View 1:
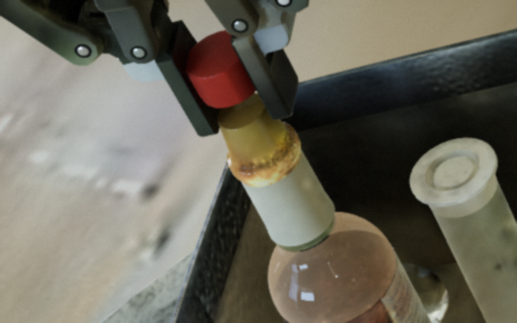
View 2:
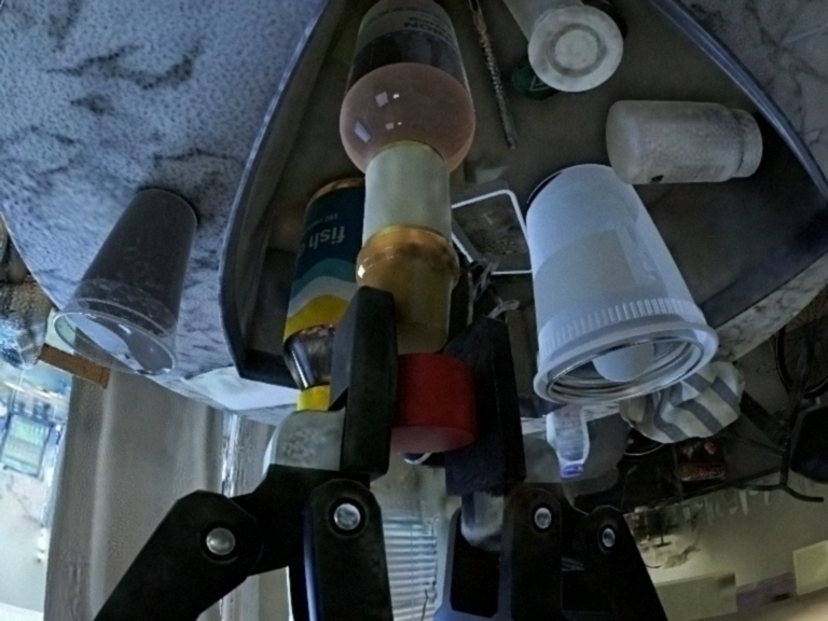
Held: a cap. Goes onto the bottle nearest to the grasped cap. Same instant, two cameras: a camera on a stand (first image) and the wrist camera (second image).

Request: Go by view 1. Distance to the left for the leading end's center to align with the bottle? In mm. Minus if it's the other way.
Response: 1.9
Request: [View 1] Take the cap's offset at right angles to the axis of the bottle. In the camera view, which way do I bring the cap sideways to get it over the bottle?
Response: To the left
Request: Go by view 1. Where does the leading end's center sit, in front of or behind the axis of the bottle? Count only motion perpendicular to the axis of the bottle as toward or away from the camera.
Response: Behind
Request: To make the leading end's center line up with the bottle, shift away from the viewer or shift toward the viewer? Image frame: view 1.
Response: Toward
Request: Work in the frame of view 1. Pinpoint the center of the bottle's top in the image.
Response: (241,110)
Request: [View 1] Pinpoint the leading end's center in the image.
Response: (233,84)
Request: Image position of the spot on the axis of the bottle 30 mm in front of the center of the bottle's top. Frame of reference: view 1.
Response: (206,47)
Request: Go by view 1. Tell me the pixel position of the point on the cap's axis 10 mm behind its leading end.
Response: (221,62)
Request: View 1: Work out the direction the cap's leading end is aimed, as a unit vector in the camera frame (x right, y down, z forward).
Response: [0.39, 0.70, 0.60]
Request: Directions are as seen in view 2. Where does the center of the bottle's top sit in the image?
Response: (408,341)
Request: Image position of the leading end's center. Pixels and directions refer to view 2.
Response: (417,376)
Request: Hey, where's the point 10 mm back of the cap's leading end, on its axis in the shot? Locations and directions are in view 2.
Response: (418,420)
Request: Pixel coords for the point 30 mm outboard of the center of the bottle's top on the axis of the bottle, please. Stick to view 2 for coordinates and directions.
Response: (410,470)
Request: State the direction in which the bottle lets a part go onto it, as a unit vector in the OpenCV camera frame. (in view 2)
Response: [-0.02, -0.86, 0.51]
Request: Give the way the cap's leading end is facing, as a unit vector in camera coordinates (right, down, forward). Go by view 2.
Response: [-0.01, -0.85, 0.53]
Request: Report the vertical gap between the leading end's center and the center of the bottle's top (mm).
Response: 9.8
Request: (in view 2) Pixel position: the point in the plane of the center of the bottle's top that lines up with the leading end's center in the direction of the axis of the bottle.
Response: (416,336)
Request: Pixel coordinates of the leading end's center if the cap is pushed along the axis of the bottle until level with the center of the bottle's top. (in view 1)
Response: (244,104)
